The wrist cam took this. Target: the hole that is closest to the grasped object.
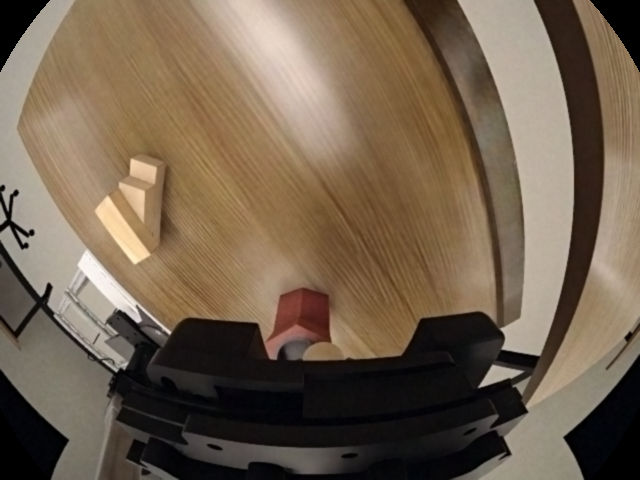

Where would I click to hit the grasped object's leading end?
(323, 360)
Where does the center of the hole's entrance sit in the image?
(299, 360)
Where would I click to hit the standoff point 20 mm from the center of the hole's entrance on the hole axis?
(297, 370)
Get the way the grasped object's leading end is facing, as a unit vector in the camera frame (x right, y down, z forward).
[-0.02, 0.00, 1.00]
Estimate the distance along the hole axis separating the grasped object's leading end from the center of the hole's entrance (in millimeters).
12.5 mm
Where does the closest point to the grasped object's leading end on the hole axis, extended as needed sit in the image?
(297, 366)
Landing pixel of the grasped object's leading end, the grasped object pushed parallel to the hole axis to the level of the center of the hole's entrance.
(323, 355)
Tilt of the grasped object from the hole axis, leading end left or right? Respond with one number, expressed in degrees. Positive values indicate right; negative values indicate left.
-0.7
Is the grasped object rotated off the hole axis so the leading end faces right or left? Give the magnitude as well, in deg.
left, 0.7°
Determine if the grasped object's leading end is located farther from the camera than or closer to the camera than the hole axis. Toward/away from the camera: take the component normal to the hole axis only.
closer
